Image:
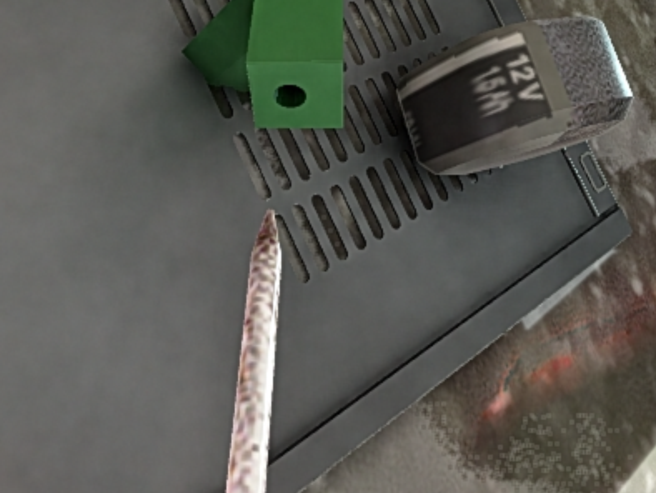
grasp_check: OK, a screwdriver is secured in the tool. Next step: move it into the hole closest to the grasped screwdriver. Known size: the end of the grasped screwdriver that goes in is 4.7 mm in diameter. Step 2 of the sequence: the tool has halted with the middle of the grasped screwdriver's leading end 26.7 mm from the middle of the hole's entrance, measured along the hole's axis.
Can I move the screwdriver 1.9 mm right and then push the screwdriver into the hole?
No. Swing the screwdriver's back end 7 degrees away from the camera, pivoting on its leading end. Then make that move, and guide it straight in.
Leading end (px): (270, 211)
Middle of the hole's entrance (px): (289, 96)
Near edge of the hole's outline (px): (290, 84)
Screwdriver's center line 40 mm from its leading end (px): (248, 448)
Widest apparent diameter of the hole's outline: 33 px
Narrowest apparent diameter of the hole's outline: 23 px
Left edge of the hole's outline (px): (273, 95)
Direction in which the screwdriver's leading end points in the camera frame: [0.08, -0.67, 0.74]
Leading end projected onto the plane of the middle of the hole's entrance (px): (279, 97)
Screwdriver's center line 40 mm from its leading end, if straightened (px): (249, 462)
